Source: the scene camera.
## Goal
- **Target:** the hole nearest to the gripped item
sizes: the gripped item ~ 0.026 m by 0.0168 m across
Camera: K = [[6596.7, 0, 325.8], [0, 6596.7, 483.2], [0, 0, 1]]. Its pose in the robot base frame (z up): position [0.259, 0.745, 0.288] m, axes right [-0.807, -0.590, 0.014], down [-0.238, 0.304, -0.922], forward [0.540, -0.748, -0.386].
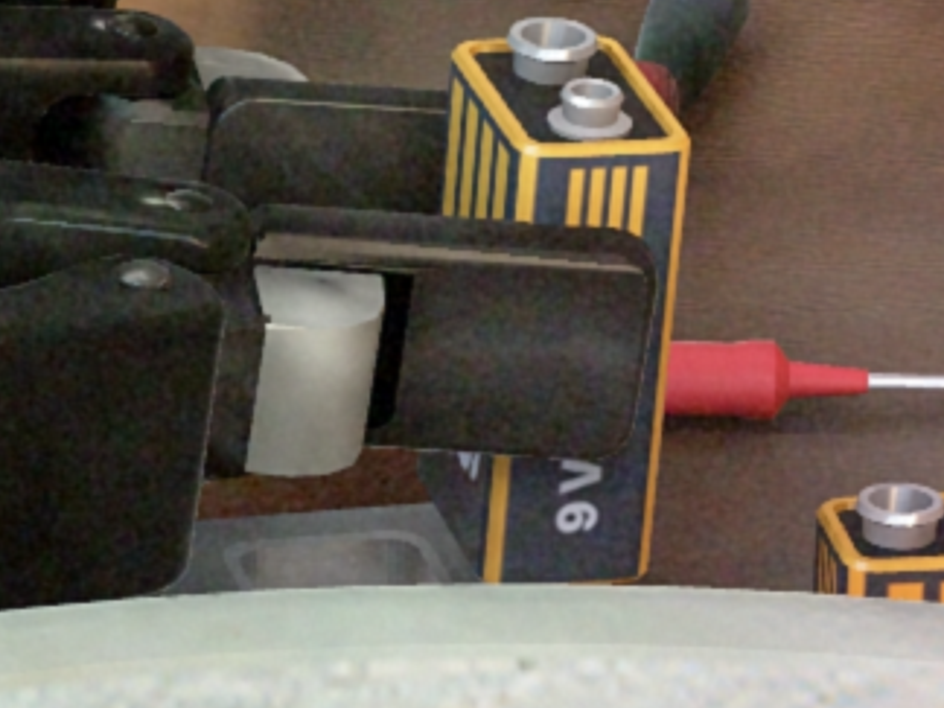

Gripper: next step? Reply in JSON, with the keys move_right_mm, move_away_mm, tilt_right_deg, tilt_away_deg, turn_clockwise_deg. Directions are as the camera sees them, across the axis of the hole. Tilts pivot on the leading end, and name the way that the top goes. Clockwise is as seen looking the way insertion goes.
{"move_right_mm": -16.6, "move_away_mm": -1.1, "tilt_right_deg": -3, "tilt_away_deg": 4, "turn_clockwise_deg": 2}
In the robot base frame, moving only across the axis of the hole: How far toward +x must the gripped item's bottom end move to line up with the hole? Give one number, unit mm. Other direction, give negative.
13.0
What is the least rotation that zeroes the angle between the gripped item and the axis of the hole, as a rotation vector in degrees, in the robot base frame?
[1, 5, 0]
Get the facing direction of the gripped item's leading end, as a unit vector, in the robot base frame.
[0.08, -0.02, -1.00]
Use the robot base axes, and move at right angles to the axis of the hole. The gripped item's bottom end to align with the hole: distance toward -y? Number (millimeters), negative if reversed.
-10.4
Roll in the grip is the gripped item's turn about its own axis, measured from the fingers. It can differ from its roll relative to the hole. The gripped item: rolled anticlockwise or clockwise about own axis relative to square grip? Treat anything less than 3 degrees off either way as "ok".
Anticlockwise
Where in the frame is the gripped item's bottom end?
(530, 525)
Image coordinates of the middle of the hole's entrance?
(354, 598)
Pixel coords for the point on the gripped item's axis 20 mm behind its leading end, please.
(547, 336)
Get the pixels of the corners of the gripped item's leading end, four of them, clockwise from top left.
(409, 469), (575, 460), (655, 583), (483, 594)
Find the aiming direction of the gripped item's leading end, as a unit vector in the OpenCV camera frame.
[-0.07, 0.89, 0.45]
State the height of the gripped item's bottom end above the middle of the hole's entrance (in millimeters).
7.5
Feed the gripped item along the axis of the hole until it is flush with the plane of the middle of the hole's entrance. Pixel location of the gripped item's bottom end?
(528, 597)
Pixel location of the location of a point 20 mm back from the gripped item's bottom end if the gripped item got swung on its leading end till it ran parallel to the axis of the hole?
(536, 329)
